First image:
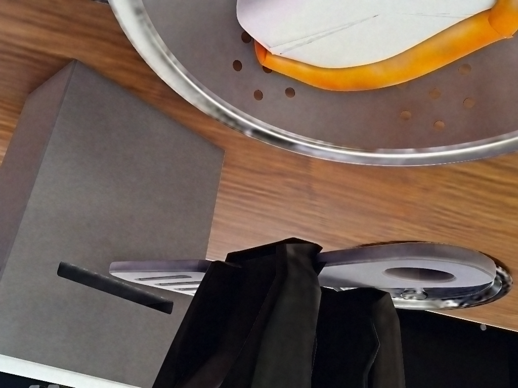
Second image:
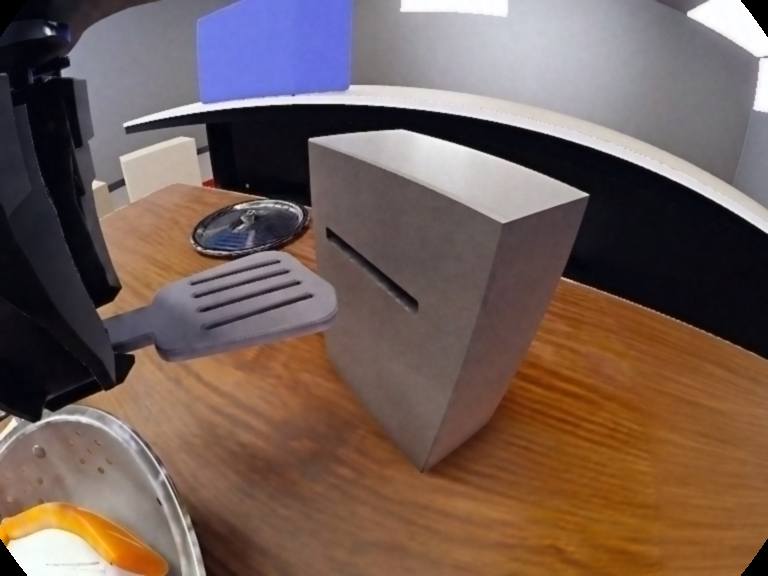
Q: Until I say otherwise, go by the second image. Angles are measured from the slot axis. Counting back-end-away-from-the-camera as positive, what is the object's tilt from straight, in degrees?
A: -4 degrees
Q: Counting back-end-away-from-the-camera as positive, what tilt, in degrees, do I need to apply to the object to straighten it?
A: 4 degrees
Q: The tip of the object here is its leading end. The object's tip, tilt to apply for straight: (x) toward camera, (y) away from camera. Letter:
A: x
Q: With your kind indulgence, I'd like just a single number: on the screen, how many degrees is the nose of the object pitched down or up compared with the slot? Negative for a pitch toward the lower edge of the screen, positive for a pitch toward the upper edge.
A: -4°
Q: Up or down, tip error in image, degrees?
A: Down 4°
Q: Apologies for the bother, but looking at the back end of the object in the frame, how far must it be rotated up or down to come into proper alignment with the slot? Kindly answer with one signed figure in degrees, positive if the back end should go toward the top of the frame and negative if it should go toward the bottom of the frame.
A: -4°
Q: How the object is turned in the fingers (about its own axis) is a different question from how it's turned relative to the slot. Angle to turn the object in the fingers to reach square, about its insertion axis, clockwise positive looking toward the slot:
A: +10°
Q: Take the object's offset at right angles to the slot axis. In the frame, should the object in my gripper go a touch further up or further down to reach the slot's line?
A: down
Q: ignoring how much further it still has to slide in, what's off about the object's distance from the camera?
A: it's too far
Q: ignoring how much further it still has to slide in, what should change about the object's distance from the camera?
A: make it closer
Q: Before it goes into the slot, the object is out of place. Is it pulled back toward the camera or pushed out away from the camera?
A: Pushed out
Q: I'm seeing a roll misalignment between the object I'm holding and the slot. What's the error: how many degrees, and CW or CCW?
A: 6° CCW
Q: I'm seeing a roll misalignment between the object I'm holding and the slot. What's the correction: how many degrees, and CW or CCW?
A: 6° CW
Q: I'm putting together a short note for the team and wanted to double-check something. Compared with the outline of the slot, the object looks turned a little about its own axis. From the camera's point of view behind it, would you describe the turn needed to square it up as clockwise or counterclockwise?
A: Clockwise
